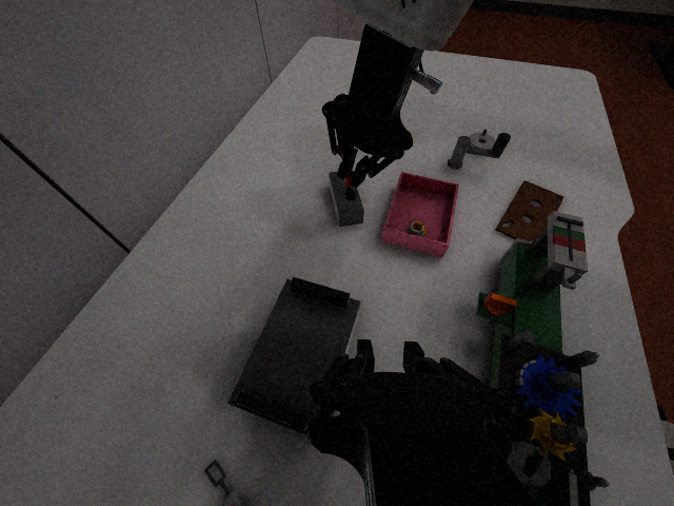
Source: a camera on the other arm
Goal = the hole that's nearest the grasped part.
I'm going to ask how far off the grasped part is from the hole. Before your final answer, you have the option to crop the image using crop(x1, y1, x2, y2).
crop(280, 120, 390, 230)
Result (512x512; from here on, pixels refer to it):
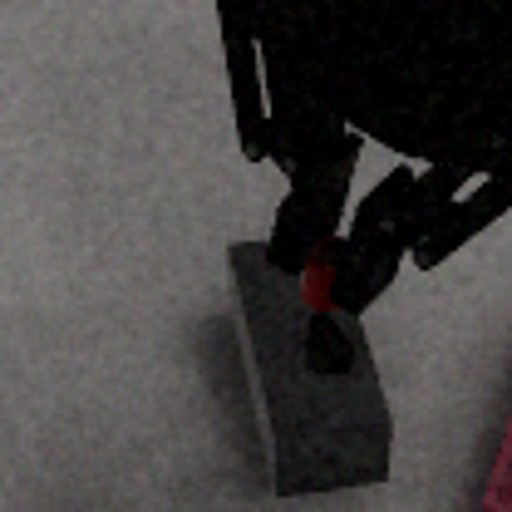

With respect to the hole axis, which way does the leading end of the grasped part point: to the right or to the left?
left

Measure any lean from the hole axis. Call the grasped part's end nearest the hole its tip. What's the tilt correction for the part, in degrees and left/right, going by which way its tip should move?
8.4° right

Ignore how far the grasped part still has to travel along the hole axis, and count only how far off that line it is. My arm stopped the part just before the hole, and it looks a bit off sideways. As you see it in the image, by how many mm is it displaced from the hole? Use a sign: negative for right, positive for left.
+2.1 mm

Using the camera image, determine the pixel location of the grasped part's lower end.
x=320, y=277

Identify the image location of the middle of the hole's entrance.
x=326, y=343

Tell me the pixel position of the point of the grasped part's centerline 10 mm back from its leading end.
x=327, y=250

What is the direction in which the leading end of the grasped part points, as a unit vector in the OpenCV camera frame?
[-0.13, 0.44, 0.89]

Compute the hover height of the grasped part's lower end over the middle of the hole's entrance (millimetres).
25.5

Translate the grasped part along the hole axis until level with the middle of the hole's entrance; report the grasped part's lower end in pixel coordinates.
x=318, y=349

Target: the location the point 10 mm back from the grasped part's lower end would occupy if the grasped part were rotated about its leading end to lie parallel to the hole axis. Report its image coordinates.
x=321, y=246
